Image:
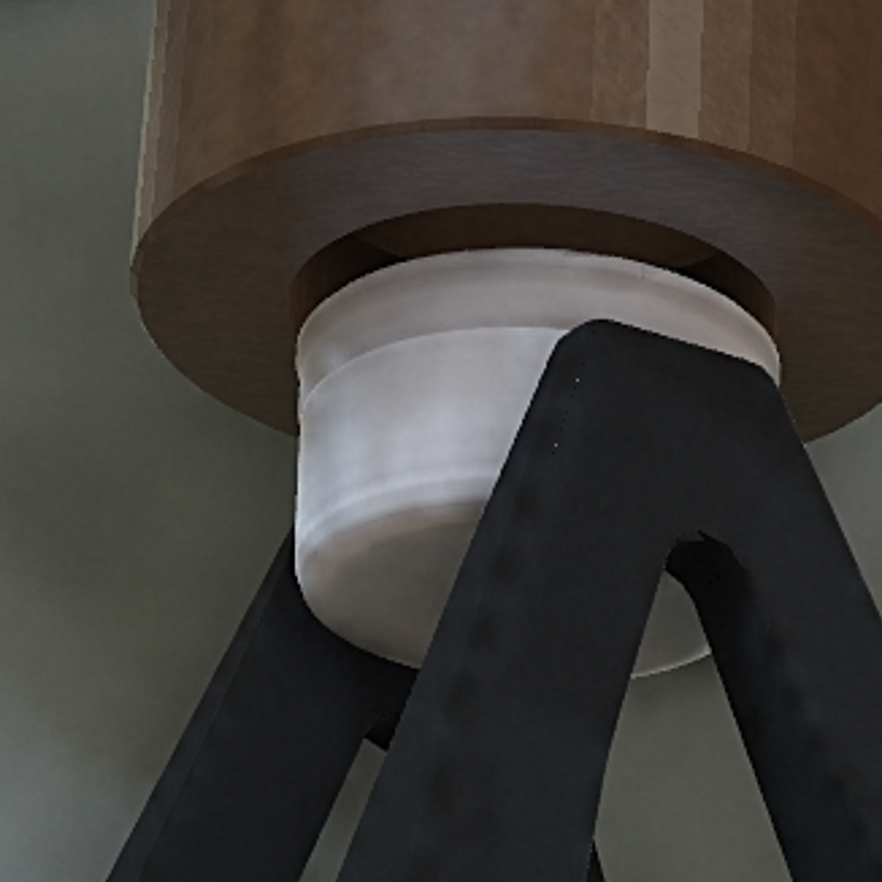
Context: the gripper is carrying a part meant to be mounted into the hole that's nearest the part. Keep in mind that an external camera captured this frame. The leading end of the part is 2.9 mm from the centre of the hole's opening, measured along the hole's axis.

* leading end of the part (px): (539, 355)
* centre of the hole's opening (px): (533, 317)
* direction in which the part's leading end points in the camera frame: [0.03, -0.89, 0.45]
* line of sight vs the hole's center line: 64°
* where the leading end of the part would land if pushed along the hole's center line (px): (540, 315)
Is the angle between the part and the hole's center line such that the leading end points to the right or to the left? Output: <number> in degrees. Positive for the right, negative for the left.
0
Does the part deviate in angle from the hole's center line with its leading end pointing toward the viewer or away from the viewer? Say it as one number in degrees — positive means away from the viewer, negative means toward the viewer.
0
